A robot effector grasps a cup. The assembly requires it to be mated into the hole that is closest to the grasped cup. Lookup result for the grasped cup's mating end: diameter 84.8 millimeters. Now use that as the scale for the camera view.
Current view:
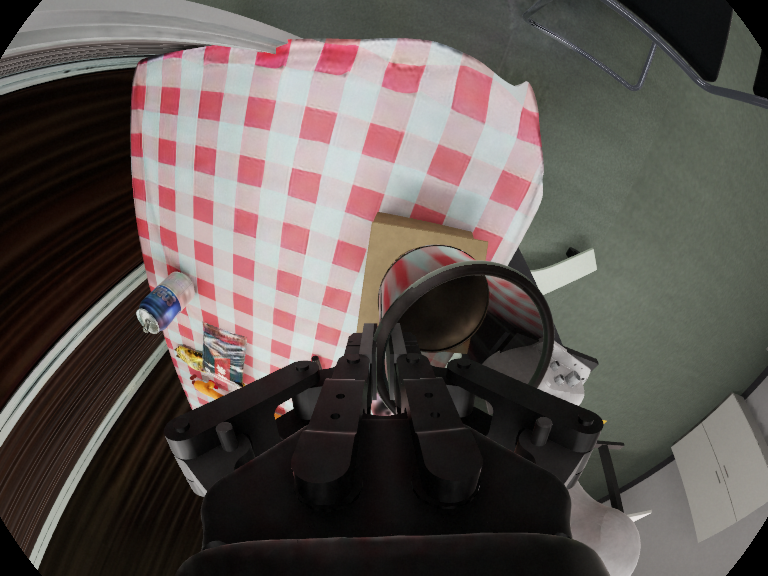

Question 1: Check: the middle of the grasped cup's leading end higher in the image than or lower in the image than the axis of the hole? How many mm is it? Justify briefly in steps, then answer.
Leading end at [434, 299], hole at [425, 288]
Gap along the axis ≈ 85.2 mm
Pushed straight in, it lands at [417, 284]
Its miss has a component of 4.5 px toward the top of the picture
Scale that way ≈ 0.97 px/mm
Offset = 4.5 / 0.97 = 4.6 mm
=> higher, 4.6 mm
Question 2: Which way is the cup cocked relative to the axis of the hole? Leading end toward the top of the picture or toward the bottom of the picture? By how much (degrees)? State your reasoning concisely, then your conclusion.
Leading end at [434, 299]
50 mm back along its center line: [449, 324]
If it were straight, that would be at [451, 315]
The difference has a component of 9.3 px toward the bottom of the picture
At about 1.64 px/mm, that's 9.3 / 1.64 = 5.7 mm
Its tail end leans asin(5.7 / 50) = 7° that way, so its leading end points toward the top of the picture
=> up, 7 degrees
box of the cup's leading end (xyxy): [377, 244, 488, 350]
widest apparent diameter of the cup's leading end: 112 px
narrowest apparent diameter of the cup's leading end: 104 px
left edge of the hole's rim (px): [382, 289]
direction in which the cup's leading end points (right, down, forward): [-0.02, -0.26, 0.97]
